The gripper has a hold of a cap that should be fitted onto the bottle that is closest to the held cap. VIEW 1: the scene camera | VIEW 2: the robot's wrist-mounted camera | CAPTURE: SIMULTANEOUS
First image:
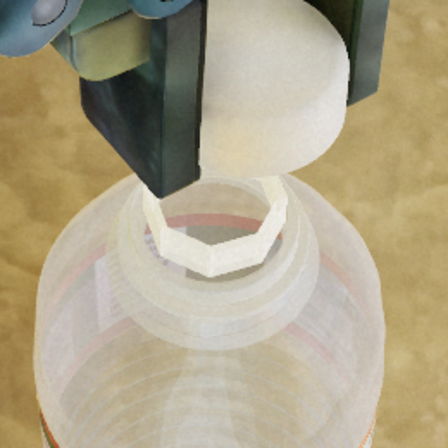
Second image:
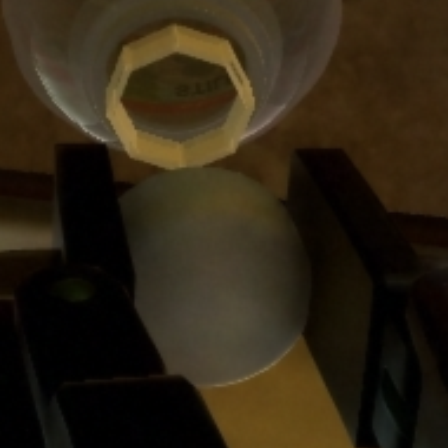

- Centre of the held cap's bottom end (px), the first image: (249,104)
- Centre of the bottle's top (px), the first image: (215,191)
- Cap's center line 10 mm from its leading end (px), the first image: (252,56)
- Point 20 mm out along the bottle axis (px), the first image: (217,120)
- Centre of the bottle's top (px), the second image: (179,110)
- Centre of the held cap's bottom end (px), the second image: (194,259)
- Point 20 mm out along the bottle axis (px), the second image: (186,176)
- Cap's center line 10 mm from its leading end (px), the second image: (206,298)
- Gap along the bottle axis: 31.1 mm
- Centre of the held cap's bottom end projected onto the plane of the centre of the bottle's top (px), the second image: (183,145)
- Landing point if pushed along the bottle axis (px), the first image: (242,217)

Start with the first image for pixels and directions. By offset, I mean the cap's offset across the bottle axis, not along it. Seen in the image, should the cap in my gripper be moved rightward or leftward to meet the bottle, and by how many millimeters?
Leftward, 4.5 mm

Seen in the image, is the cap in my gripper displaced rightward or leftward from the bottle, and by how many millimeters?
Rightward, 4.5 mm

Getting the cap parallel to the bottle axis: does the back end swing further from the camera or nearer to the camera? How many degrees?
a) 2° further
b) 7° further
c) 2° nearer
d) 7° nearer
d

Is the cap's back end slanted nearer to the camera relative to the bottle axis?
No

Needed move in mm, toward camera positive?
-4.4 mm

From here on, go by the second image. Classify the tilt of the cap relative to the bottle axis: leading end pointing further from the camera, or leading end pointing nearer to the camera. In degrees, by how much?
Further, 5°

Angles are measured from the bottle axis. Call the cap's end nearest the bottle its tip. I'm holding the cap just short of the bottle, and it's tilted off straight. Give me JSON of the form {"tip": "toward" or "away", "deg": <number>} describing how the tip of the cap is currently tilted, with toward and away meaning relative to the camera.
{"tip": "away", "deg": 5}
